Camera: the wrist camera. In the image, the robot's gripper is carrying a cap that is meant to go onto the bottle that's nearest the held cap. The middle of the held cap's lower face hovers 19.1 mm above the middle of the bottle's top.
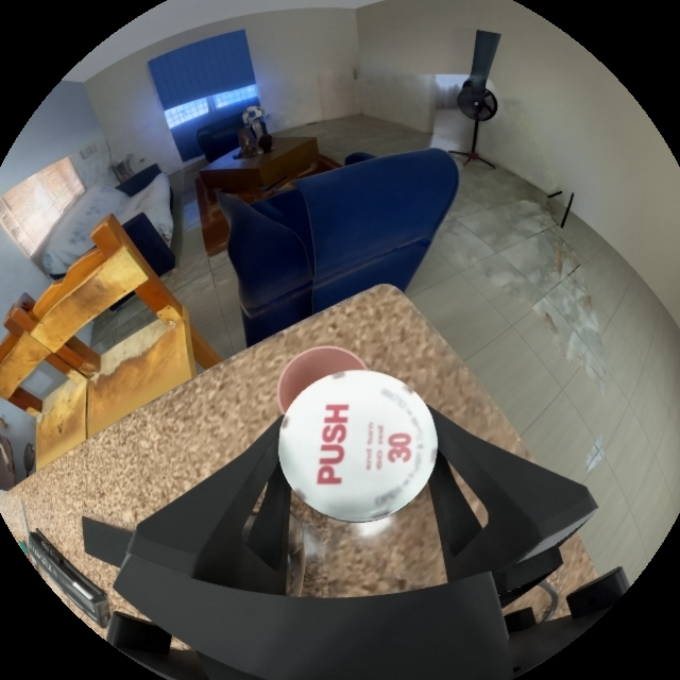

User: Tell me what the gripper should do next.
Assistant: Tilt the cap's rear end 6 degrees toward the bottom of the picture, pivoting on its lower end. Shift the cap 16.9 mm to the left and 33.5 mm toward the top of the picture. Then push it straight on.
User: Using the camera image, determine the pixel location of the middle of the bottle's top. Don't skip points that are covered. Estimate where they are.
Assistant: [323, 388]
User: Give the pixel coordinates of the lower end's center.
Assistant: [358, 448]
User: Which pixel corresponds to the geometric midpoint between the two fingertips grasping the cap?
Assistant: [355, 421]
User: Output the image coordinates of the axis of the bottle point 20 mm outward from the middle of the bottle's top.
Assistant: [317, 372]
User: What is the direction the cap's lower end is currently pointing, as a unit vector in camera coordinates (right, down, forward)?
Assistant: [0.07, 0.60, 0.80]
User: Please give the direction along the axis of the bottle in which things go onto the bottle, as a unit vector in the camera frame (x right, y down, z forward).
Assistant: [0.08, 0.52, 0.85]
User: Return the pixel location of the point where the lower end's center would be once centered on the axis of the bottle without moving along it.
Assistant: [317, 372]
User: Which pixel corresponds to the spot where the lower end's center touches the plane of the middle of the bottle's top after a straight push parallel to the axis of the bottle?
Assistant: [358, 453]
